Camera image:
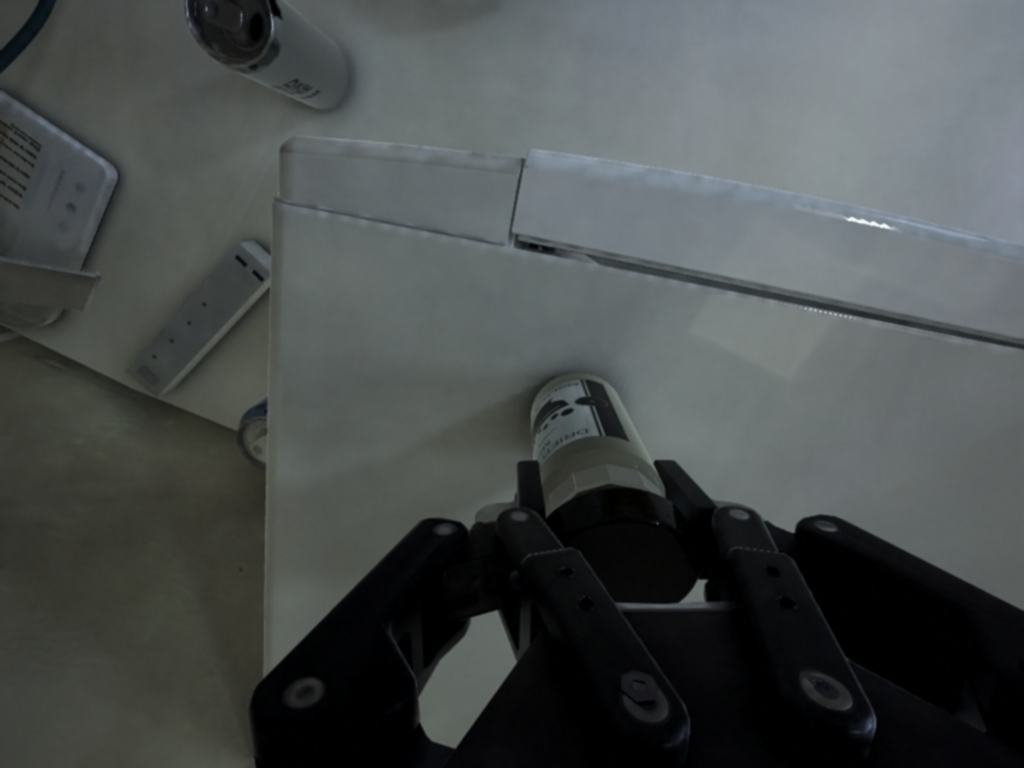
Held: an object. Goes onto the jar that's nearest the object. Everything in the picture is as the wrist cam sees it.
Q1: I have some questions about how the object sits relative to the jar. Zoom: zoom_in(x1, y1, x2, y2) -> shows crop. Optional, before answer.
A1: zoom_in(490, 410, 700, 620)
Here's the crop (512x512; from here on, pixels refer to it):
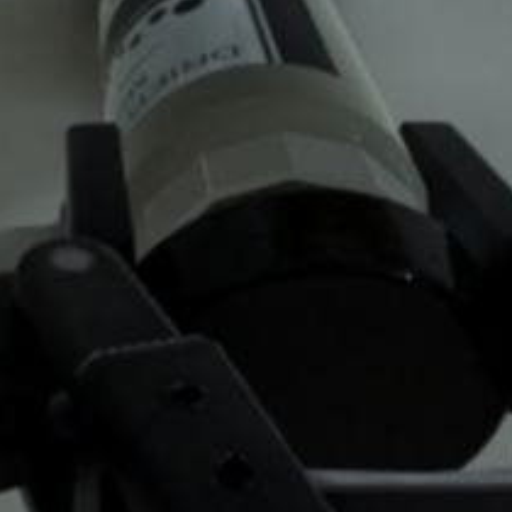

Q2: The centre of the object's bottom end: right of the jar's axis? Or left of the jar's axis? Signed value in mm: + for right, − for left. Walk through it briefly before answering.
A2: Leading end at (295, 324), jar at (290, 304)
Gap along the axis ≈ 4.2 mm
Pushed straight on, it lands at (289, 302)
Its miss has a component of 0.6 px left
Scale that way ≈ 8.16 px/mm
Offset = 0.6 / 8.16 = 0.1 mm
So: -0.1

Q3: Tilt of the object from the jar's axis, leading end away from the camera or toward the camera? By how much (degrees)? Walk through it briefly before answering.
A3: If it were straight, the object would be seen about 40° from end-on
It's seen about 51° from end-on
Its back end leans 51 - 40 = 11° away from the camera, so its leading end points toward the camera
So: toward, 11°

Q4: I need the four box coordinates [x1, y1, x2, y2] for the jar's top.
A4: [136, 172, 447, 425]

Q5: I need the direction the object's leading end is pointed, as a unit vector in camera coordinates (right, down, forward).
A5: [-0.01, -0.52, 0.85]

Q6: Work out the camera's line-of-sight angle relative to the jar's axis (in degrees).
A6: 39°

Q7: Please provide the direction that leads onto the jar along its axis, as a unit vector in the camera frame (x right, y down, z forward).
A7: [0.01, -0.36, 0.93]

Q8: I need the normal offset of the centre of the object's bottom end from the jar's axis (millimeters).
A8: 0.5 mm
